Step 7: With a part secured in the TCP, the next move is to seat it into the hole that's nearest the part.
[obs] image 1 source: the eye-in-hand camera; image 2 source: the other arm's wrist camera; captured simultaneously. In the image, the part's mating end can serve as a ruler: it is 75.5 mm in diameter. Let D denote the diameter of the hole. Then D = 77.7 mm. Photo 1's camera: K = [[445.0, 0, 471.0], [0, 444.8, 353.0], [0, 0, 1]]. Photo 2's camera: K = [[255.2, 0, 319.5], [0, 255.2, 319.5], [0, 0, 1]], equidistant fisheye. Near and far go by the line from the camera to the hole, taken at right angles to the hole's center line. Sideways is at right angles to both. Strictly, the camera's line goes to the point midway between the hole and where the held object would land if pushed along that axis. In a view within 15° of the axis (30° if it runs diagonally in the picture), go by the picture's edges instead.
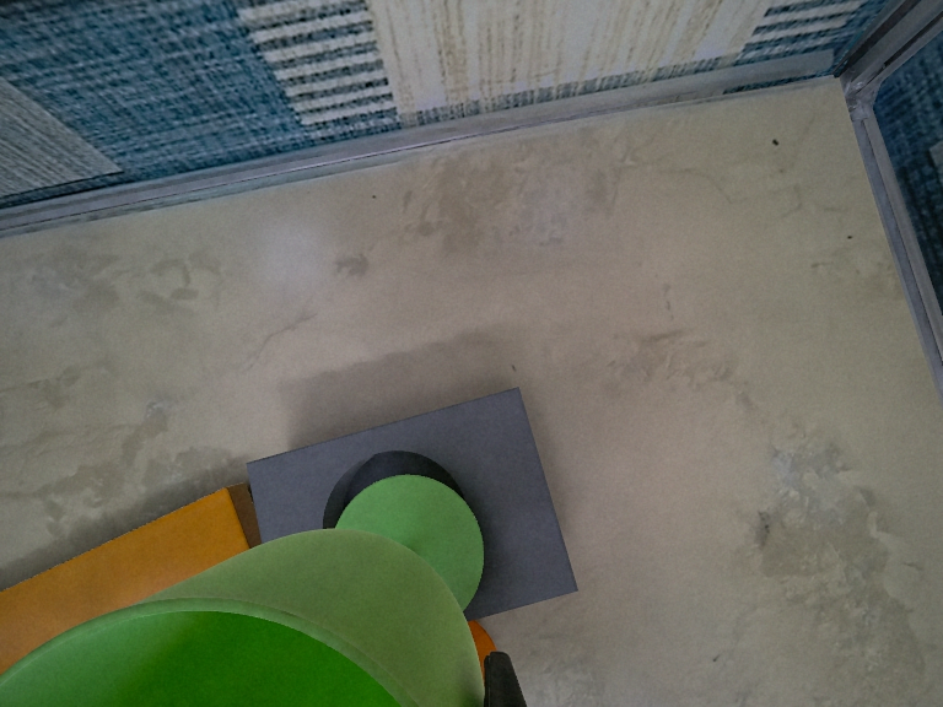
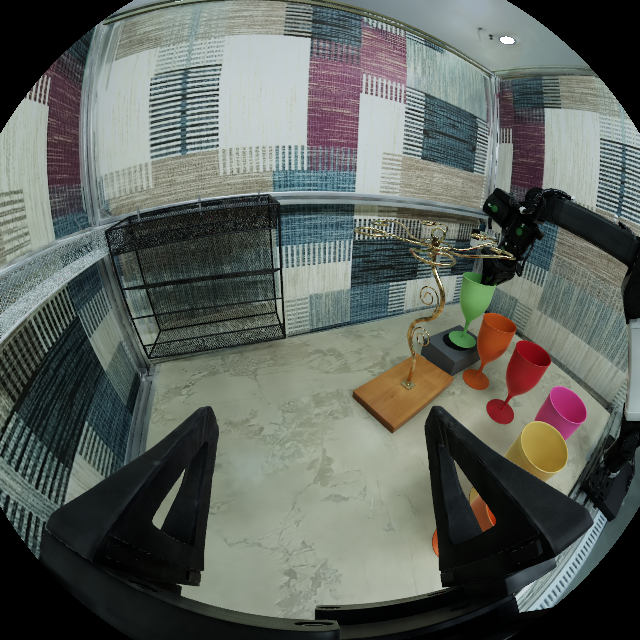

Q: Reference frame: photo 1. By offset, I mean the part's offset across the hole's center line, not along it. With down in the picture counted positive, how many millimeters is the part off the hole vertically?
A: 9.8 mm
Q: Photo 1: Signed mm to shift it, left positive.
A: 8.5 mm
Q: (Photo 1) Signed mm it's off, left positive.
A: -8.5 mm
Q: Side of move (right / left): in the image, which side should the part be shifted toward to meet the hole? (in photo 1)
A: Left
